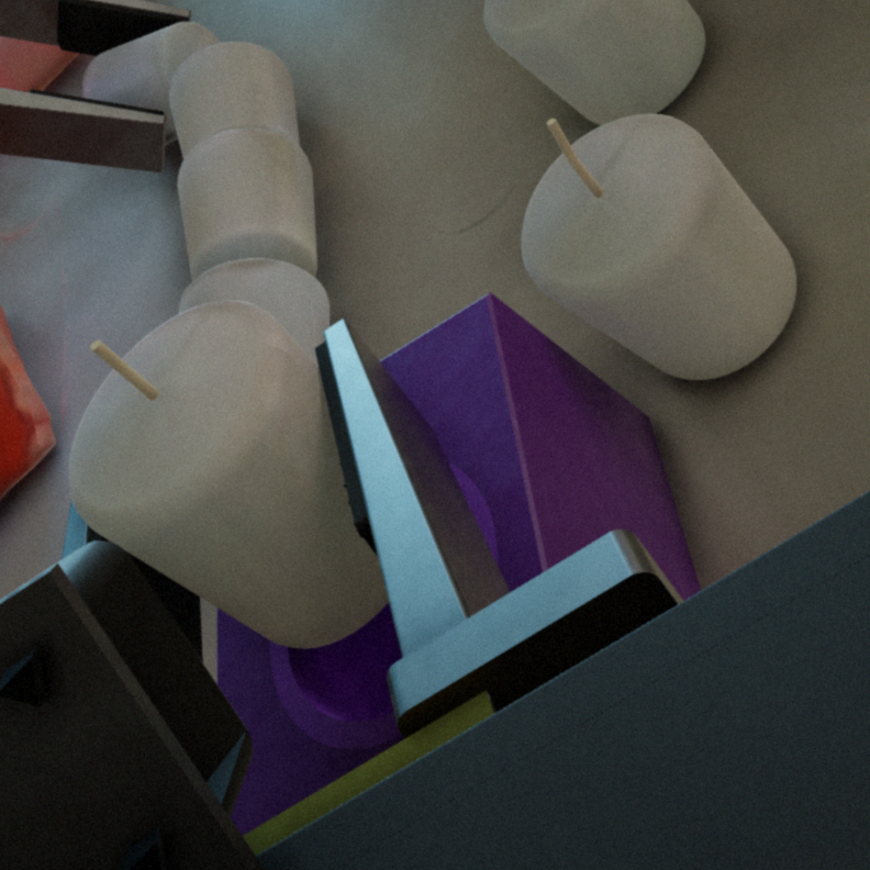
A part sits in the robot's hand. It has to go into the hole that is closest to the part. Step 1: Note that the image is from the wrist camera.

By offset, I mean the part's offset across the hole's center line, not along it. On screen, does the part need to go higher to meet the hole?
No
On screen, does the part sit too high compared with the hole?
Yes
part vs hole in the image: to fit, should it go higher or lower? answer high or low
low
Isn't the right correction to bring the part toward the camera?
Yes
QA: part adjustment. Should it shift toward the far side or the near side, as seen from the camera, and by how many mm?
Near side, 5.6 mm
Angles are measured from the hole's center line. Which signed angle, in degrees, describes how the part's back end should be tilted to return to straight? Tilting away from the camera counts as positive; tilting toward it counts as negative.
+2°
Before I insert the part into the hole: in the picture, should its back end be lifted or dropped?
Dropped
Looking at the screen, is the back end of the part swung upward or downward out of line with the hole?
upward
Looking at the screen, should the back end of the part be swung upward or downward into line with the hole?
downward
